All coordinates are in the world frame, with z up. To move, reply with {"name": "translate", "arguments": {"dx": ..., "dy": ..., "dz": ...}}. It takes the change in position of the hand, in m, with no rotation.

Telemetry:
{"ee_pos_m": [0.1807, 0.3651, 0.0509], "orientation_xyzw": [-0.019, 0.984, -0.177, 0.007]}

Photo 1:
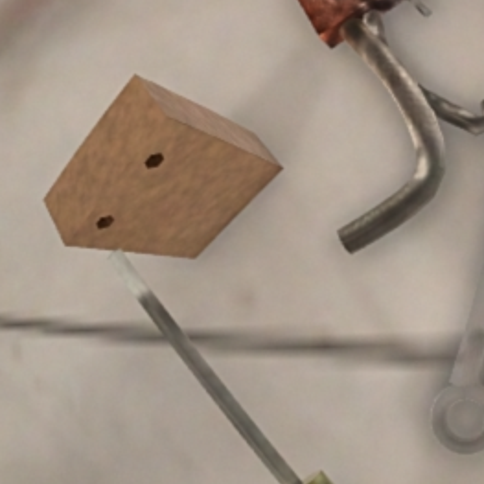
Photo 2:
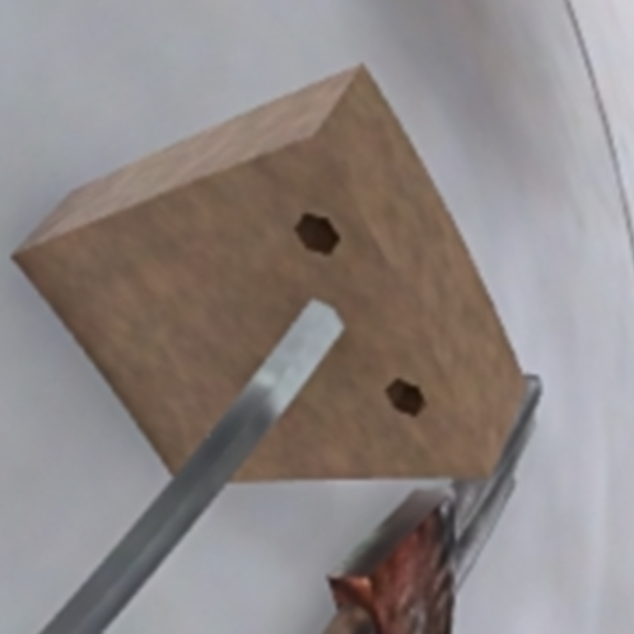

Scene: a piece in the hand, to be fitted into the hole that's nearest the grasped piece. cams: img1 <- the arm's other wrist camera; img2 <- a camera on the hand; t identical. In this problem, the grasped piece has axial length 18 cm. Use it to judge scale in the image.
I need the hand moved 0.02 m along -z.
{"name": "translate", "arguments": {"dx": 0.0000, "dy": 0.0000, "dz": -0.0200}}
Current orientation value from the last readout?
[-0.019, 0.984, -0.177, 0.007]
